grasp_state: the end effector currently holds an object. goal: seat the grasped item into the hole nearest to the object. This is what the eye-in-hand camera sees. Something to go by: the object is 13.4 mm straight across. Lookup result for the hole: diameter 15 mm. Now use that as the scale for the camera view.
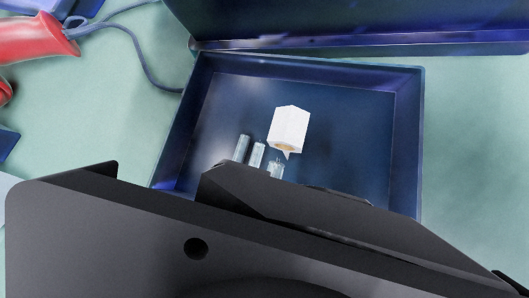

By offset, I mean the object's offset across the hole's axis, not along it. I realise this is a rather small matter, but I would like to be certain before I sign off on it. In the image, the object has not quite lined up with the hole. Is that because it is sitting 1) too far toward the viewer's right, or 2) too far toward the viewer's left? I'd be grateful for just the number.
2
